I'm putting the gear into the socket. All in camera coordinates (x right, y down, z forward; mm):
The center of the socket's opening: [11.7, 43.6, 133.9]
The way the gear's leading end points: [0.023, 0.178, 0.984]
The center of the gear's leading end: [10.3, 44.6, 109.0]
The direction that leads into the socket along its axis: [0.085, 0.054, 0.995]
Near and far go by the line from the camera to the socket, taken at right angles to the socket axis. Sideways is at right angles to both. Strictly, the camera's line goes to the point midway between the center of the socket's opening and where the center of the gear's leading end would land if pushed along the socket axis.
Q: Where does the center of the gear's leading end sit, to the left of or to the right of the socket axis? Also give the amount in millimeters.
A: 0.6 mm right

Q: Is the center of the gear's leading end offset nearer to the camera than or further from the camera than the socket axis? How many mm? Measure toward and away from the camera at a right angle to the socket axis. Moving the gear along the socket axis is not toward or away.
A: 2.3 mm further

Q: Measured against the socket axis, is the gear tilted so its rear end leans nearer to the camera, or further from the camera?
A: nearer

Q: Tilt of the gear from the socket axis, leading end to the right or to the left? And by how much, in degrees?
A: 4° left
